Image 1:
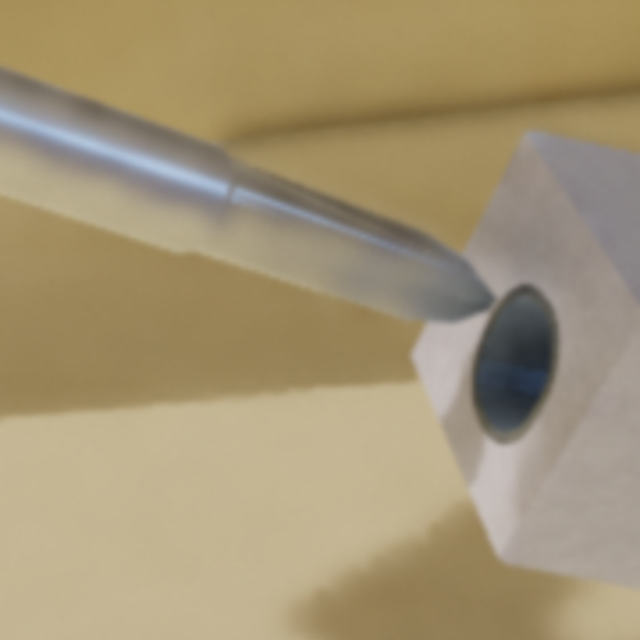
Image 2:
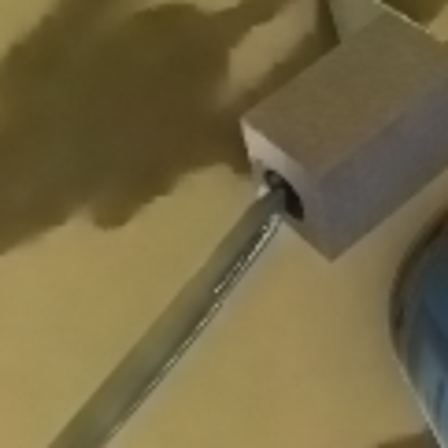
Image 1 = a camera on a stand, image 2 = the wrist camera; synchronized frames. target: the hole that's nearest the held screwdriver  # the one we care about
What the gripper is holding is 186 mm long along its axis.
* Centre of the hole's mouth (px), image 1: (513, 363)
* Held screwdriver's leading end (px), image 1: (490, 301)
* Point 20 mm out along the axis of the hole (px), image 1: (204, 300)
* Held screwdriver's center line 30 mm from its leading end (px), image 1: (75, 155)
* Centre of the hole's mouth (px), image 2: (284, 194)
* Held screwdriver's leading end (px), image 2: (283, 191)
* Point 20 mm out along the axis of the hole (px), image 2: (193, 263)
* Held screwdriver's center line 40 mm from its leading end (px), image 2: (131, 382)
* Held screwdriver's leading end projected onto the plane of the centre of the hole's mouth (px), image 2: (289, 187)
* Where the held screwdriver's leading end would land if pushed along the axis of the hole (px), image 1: (509, 305)
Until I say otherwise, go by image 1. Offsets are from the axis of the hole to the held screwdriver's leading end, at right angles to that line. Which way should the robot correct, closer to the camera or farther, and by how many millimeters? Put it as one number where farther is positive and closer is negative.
-2 mm
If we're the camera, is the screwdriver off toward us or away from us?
away from us
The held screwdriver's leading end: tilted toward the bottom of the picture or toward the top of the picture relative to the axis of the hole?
Down
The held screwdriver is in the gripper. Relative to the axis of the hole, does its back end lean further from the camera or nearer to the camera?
Nearer
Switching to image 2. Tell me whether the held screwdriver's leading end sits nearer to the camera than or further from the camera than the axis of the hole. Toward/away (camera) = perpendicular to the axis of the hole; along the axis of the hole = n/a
Nearer
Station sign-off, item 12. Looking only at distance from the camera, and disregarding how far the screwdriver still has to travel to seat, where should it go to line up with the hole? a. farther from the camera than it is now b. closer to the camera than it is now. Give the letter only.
a
